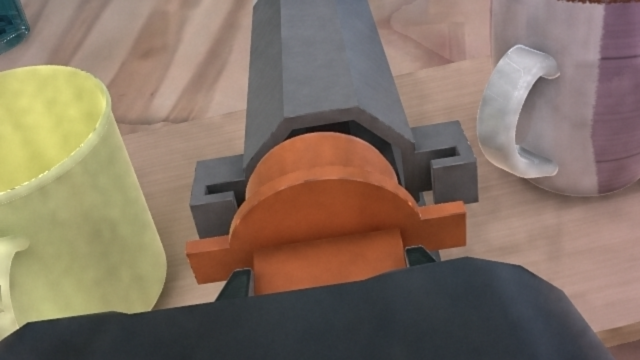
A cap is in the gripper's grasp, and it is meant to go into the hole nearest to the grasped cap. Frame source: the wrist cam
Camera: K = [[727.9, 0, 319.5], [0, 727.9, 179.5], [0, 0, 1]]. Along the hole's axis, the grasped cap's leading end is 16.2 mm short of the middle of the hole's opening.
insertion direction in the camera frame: [-0.06, -0.54, 0.84]
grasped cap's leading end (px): (321, 185)
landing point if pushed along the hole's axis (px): (317, 153)
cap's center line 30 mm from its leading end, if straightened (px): (328, 259)
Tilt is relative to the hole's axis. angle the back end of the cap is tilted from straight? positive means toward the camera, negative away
-10°
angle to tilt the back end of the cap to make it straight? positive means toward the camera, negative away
+10°
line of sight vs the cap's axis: 44°
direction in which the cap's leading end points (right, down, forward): [-0.07, -0.68, 0.73]
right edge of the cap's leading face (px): (392, 177)
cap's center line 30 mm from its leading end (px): (330, 276)
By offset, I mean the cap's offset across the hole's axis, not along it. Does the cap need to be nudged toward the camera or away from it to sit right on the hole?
Away from it
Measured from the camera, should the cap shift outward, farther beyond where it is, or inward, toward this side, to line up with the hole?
Outward
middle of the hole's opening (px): (333, 186)
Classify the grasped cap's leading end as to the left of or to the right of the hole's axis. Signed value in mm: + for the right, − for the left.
-3.2
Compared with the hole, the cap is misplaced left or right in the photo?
Left
